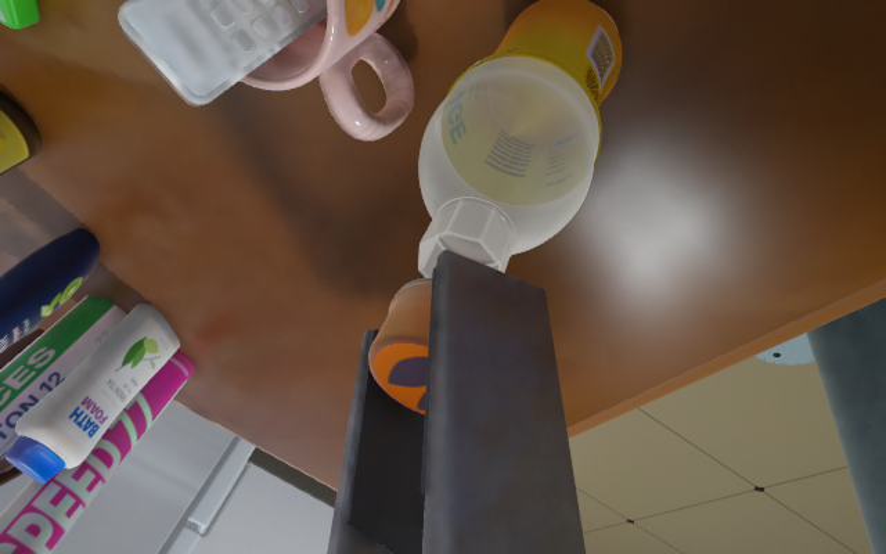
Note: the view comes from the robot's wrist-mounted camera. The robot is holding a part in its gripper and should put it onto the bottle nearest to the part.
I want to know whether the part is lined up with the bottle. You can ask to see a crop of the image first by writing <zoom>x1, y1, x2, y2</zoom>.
<zoom>350, 180, 620, 450</zoom>
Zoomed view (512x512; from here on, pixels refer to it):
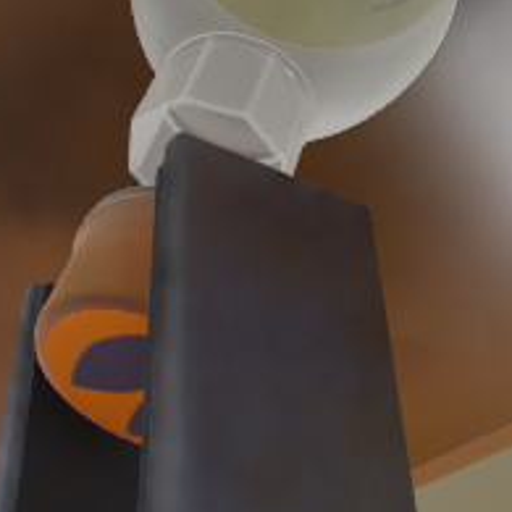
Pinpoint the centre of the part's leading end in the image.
x=190, y=274
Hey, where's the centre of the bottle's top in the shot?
x=206, y=167
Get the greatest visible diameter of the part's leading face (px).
239 px
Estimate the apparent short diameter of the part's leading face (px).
153 px
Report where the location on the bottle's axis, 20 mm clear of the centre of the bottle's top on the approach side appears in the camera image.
x=170, y=253
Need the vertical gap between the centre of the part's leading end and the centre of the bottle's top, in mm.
24.8 mm
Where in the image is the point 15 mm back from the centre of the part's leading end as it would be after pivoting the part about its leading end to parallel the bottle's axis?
x=159, y=356
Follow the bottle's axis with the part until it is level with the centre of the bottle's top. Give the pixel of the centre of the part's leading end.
x=234, y=162
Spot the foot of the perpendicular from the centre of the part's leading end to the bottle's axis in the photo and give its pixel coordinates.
x=160, y=277
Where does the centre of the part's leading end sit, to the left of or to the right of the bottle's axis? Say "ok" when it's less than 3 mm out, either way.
right
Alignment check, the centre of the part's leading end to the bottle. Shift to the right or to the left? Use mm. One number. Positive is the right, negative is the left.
-3.8
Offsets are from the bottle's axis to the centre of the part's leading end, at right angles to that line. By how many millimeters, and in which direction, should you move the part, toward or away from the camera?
3.2 mm away from the camera
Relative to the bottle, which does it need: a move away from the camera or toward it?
away
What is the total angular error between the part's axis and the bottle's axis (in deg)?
3°
